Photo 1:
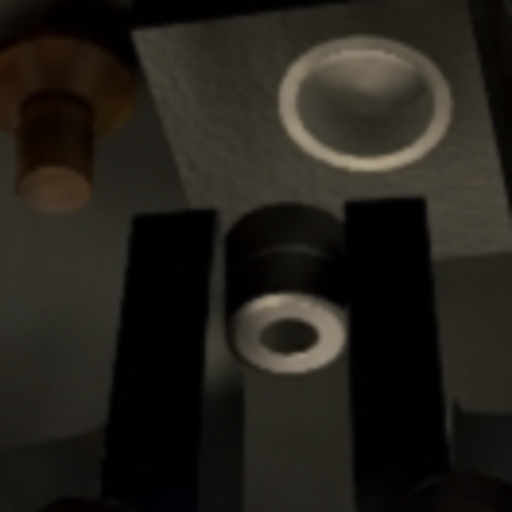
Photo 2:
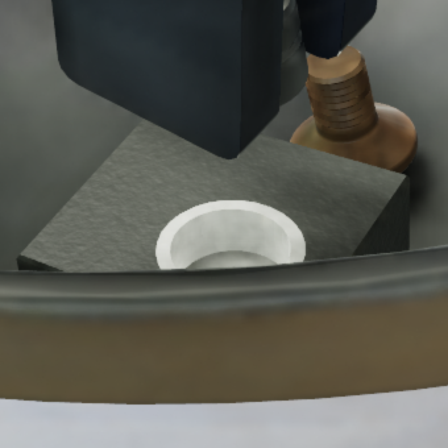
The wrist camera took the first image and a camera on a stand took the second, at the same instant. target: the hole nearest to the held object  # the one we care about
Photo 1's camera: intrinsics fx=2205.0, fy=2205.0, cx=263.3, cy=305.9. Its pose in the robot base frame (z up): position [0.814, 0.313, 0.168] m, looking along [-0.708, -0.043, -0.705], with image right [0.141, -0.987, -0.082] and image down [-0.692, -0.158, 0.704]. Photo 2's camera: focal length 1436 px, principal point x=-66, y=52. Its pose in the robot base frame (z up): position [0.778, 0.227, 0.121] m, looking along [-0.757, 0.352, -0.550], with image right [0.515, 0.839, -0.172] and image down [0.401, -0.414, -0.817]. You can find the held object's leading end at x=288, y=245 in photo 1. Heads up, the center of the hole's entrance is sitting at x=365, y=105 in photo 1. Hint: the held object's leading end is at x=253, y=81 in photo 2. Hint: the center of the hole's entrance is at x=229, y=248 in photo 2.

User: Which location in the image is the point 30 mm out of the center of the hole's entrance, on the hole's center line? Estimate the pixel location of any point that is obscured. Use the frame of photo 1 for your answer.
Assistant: x=346, y=344
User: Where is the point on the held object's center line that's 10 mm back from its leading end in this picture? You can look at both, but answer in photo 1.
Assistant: x=289, y=336
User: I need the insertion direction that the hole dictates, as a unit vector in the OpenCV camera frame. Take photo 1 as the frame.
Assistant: [0.08, -0.70, 0.71]
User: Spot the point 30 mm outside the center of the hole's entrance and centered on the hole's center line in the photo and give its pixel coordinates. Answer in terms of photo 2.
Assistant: x=211, y=12
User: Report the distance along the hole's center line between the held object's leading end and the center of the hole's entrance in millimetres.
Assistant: 18.5 mm
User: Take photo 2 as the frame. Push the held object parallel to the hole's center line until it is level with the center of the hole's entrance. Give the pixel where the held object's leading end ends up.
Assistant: x=261, y=220
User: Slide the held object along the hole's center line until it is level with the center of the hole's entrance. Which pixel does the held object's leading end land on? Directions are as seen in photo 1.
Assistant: x=303, y=104
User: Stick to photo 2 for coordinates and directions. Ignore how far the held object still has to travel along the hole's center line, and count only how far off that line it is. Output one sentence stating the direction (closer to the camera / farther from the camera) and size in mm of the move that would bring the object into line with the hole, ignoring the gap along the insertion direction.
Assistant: Move it 4.2 mm closer to the camera.
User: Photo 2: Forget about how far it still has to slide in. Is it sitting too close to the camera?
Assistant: No
